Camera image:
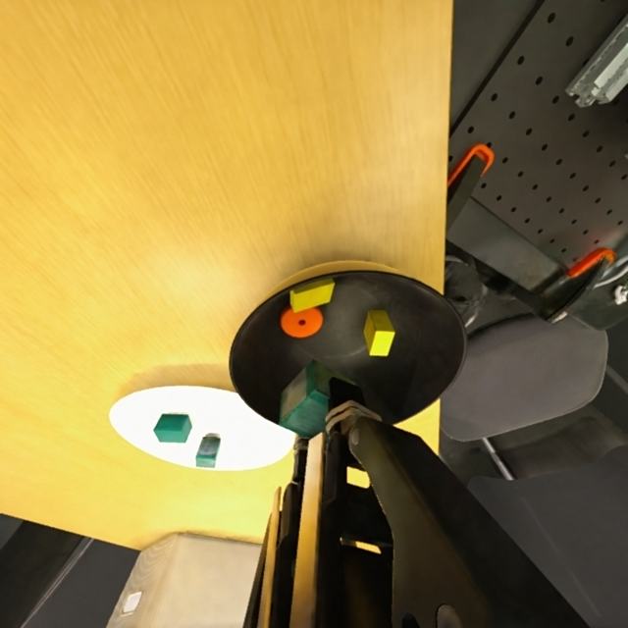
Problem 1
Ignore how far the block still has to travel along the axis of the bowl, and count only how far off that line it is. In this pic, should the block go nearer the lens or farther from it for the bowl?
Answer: Farther
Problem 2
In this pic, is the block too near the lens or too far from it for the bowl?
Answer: Too near
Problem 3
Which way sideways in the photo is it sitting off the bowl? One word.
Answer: left
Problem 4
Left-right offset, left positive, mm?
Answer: 22 mm
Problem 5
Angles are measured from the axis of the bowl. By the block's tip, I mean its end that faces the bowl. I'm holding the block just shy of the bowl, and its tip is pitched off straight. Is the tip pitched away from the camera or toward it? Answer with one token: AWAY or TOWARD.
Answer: AWAY
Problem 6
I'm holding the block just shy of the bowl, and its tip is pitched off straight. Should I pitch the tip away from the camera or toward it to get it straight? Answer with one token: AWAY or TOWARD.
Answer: TOWARD
